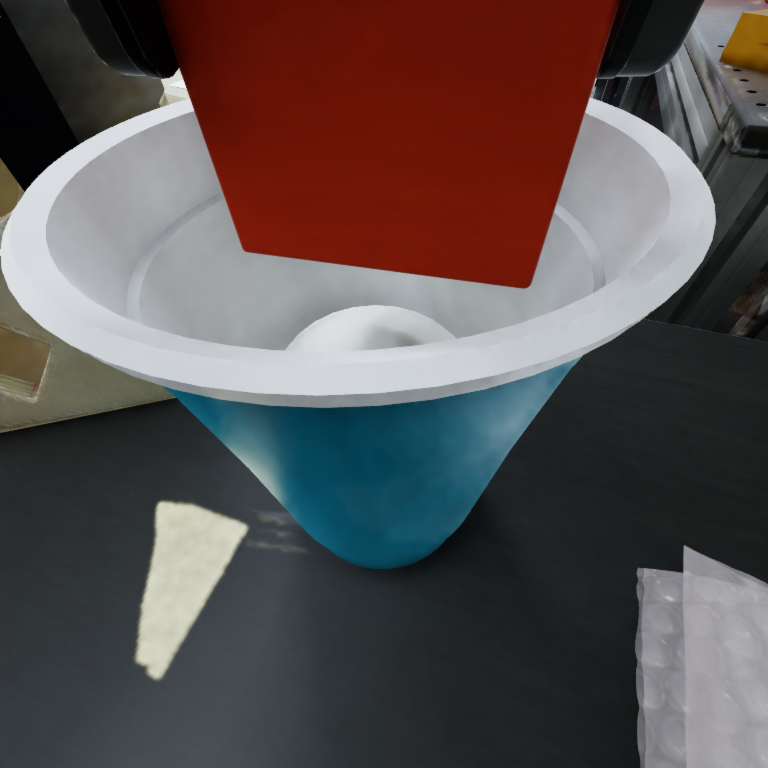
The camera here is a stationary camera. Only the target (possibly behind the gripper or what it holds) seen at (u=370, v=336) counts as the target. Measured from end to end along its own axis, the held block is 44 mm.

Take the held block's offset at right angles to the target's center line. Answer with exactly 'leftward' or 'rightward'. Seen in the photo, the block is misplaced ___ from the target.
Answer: rightward

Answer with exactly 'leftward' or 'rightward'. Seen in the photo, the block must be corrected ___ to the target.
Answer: leftward

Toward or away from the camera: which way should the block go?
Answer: Toward the camera

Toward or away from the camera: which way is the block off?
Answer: Away from the camera

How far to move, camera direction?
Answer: 0.8 mm toward the camera.
